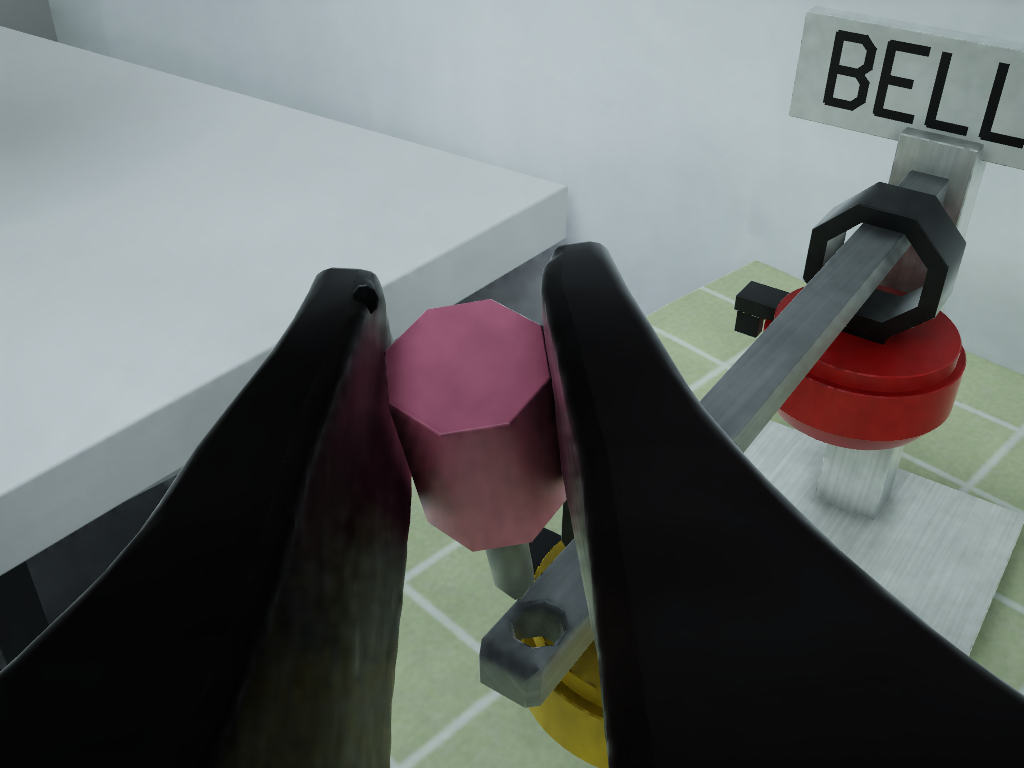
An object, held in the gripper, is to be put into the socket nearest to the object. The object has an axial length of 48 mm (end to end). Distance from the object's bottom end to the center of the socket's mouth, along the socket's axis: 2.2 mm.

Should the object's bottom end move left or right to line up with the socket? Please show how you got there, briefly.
Lower end at (517, 592), socket at (537, 623)
Gap along the axis ≈ 2.2 mm
Pushed straight in, it lands at (517, 604)
Its miss has a component of 20.9 px left
Scale that way ≈ 7.83 px/mm
Offset = 20.9 / 7.83 = 2.7 mm
=> right

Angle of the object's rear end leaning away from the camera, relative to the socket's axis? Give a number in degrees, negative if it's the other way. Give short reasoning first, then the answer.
If it were straight, the object would be seen about 43° from end-on
It's seen about 26° from end-on
Its rear end leans 43 - 26 = 17° towards the camera, so its lower end points away from the camera
=> -17

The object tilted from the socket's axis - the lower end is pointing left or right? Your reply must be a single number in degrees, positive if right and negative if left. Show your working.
Lower end at (517, 592)
30 mm back along its center line: (489, 467)
If it were straight, that would be at (521, 403)
The difference has a component of 28.5 px left
At about 9.24 px/mm, that's 28.5 / 9.24 = 3.1 mm
Its rear end leans asin(3.1 / 30) = 6° that way, so its lower end points right
=> 6

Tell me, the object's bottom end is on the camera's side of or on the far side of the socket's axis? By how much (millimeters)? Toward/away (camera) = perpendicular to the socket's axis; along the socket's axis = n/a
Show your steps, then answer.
Lower end at (517, 592), socket at (537, 623)
Gap along the axis ≈ 2.2 mm
Pushed straight in, it lands at (517, 604)
Its miss has a component of 18.2 px away from the camera
Scale that way ≈ 5.92 px/mm
Offset = 18.2 / 5.92 = 3.1 mm
=> far side, 3.1 mm

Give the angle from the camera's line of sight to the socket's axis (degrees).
42°

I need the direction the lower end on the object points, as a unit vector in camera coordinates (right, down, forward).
[0.10, 0.60, 0.80]
